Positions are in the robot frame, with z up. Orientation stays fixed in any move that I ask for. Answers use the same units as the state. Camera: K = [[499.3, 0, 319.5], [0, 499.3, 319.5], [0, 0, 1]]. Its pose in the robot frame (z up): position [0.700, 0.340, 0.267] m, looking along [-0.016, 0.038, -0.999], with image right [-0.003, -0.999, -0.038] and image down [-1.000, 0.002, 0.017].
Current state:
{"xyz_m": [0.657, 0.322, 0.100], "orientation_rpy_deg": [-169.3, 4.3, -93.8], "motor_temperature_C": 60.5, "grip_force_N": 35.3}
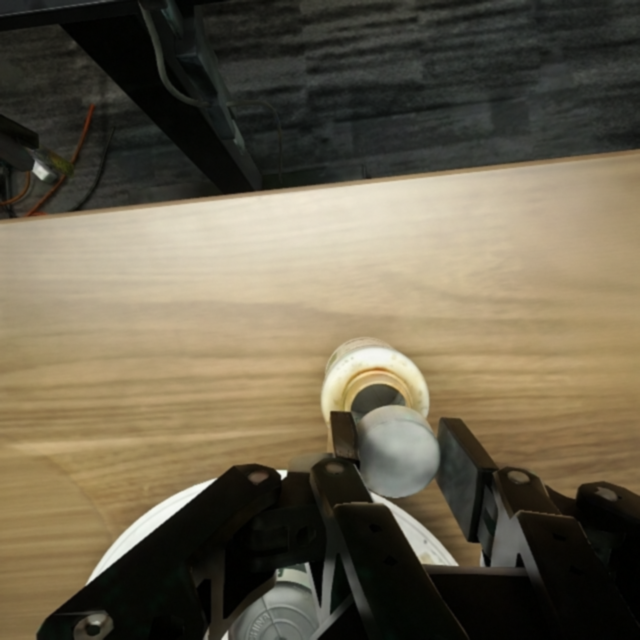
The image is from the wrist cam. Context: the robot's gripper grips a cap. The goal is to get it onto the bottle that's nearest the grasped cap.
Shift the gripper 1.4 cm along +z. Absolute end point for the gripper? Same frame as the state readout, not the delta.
[0.657, 0.322, 0.114]
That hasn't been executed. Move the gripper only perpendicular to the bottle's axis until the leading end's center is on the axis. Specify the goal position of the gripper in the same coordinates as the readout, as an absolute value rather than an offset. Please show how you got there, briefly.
Now at [0.657, 0.322, 0.100]
Move by [0.009, 0.003, 0.000]
x: 0.657 + 0.009 = 0.666
y: 0.322 + 0.003 = 0.325
z: 0.100 + 0.000 = 0.100
=> [0.666, 0.325, 0.100]
